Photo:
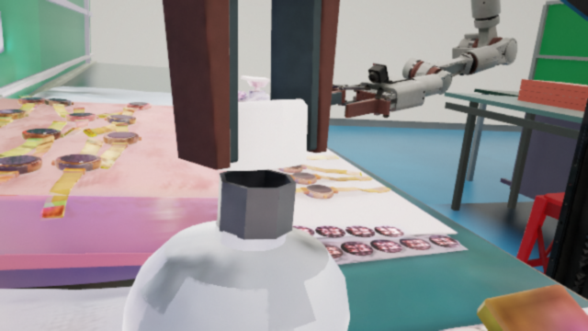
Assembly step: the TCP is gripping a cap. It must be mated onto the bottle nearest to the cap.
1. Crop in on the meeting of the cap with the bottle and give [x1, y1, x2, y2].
[180, 80, 330, 230]
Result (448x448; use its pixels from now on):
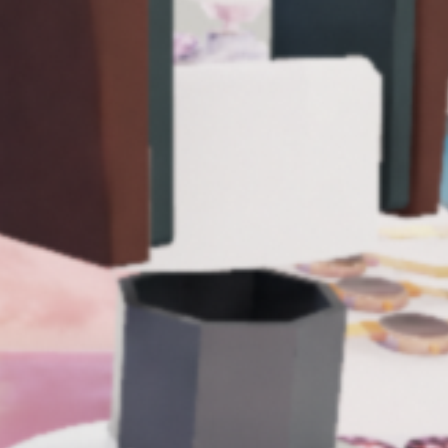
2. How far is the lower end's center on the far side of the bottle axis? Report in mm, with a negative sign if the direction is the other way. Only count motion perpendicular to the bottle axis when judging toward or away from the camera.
3.1
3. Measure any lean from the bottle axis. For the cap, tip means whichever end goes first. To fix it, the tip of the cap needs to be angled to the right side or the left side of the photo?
It needs to be angled to the left side.
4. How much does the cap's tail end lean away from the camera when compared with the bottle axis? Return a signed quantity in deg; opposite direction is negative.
8
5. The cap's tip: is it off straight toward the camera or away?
Toward, by 8°.
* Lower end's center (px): (240, 252)
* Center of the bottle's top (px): (231, 293)
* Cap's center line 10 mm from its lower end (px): (234, 154)
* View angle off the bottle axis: 74°
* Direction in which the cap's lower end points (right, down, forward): [0.06, 0.99, 0.11]
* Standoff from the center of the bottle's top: 3.5 mm
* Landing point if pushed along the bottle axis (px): (238, 285)
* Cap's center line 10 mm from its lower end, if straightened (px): (247, 155)
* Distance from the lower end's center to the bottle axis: 3.2 mm
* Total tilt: 11°
